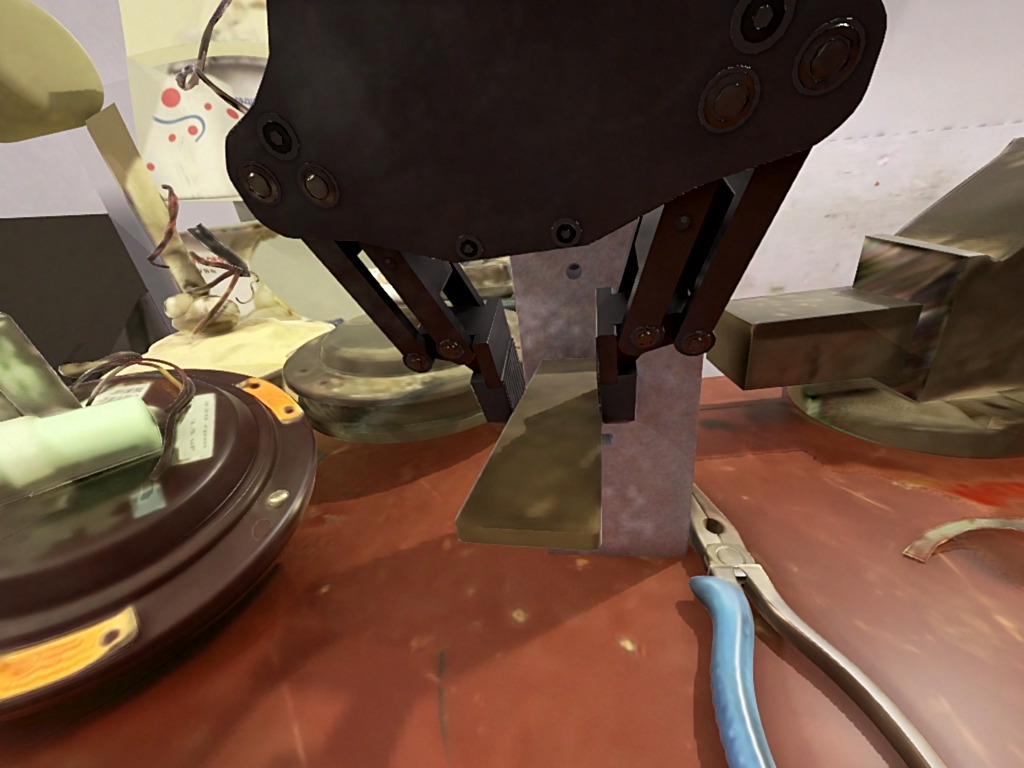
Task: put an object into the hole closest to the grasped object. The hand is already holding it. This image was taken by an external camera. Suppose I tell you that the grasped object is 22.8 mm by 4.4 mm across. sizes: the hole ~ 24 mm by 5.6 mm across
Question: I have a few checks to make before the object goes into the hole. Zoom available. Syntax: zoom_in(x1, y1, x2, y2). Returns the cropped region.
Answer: zoom_in(490, 300, 750, 560)
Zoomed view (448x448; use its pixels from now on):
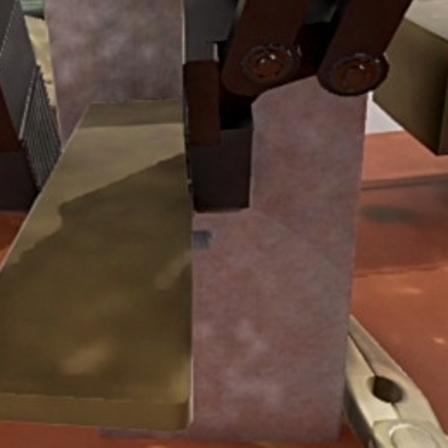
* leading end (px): (139, 109)
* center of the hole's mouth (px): (154, 110)
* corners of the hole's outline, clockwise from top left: (99, 102), (209, 94), (209, 118), (101, 124)
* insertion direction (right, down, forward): [0.14, -0.43, 0.89]
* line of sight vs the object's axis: 16 deg
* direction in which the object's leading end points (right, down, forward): [0.21, -0.32, 0.92]
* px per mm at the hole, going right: 4.5
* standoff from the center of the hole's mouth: 3.1 mm
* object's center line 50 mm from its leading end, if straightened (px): (138, 236)
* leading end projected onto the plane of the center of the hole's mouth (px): (139, 103)
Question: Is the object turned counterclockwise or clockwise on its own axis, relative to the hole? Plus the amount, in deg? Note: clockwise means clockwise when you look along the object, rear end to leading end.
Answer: 0 deg
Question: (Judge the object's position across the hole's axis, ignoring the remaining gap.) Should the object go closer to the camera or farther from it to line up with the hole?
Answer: Farther
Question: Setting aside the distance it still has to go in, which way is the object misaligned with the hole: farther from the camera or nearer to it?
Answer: Nearer
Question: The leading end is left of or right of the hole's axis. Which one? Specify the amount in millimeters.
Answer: left, 3.1 mm
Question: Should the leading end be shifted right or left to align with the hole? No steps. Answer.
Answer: right
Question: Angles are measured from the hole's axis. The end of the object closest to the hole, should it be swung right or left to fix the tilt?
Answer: It should be swung left.
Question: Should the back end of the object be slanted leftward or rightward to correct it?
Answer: It should be slanted rightward.
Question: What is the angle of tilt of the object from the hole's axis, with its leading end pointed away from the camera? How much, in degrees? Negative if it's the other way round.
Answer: +7
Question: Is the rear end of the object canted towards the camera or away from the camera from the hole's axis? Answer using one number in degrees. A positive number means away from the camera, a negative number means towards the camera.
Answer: -7
